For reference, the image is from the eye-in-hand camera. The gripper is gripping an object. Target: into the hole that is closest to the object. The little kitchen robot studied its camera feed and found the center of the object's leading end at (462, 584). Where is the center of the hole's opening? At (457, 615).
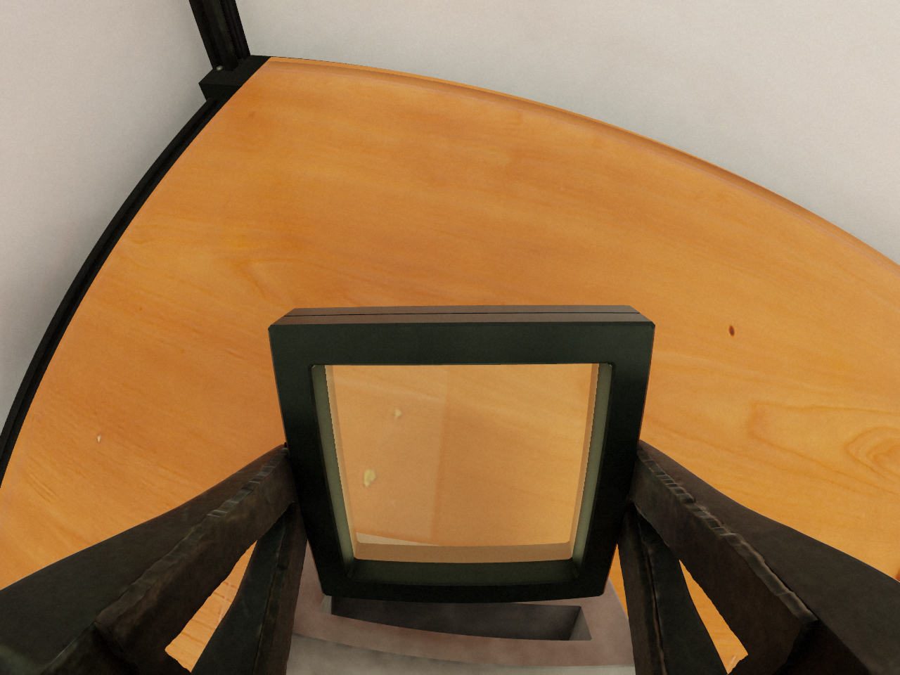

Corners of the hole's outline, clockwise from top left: (332, 578), (580, 605), (592, 640), (317, 611)
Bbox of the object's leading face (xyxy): [322, 560, 603, 597]
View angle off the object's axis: 42 degrees
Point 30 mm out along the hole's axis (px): (475, 523)
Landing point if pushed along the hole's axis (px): (456, 616)
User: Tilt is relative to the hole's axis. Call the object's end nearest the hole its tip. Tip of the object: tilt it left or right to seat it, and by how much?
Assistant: Left by 7°
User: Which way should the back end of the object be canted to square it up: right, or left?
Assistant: It should be canted right.
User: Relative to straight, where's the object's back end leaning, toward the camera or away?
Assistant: It's leaning toward the camera.
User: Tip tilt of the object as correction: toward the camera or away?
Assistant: As correction, the tip should be tilted 11° toward the camera.
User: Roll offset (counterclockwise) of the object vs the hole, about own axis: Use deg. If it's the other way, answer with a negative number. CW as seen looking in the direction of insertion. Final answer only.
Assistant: 1
